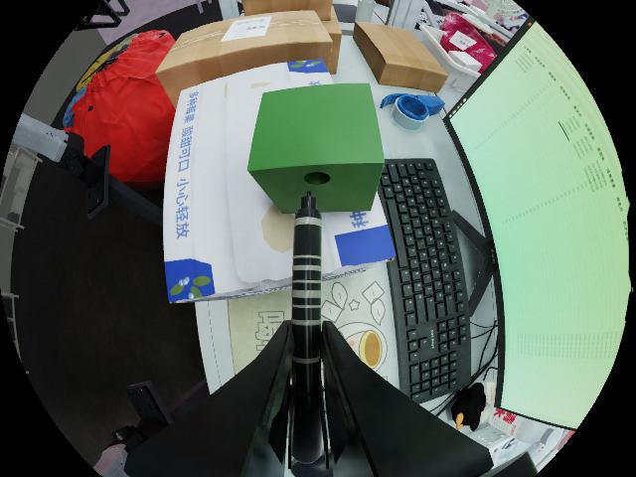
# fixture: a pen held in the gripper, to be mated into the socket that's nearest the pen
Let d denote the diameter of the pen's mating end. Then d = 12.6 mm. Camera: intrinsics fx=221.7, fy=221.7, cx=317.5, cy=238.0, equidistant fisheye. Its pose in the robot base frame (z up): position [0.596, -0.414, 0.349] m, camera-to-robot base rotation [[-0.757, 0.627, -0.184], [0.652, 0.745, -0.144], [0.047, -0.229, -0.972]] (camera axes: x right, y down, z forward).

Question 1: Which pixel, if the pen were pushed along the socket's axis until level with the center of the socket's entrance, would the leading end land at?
[309, 173]

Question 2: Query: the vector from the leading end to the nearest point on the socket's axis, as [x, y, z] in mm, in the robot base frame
[-3.0, 2.6, -5.0]

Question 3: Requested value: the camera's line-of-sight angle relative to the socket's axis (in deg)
61°

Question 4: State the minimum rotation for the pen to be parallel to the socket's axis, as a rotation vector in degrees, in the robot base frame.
[0, 0, 0]

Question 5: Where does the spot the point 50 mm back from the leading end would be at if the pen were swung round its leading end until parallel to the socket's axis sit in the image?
[307, 301]

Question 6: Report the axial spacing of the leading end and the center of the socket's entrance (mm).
9.4 mm

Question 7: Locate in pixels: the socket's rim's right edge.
[330, 178]

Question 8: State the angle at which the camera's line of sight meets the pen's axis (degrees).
64°

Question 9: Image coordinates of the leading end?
[308, 190]

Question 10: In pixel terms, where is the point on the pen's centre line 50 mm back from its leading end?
[306, 301]

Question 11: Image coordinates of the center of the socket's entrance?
[317, 178]

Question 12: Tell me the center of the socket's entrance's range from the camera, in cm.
11.3 cm

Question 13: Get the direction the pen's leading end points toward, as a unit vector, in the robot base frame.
[-0.66, -0.75, 0.00]

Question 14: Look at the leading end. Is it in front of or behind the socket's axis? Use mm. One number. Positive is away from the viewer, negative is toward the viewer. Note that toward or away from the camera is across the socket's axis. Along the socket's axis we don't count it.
-5.0

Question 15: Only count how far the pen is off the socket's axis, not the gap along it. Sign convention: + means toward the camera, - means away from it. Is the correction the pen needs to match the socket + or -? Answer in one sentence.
The correction is -.
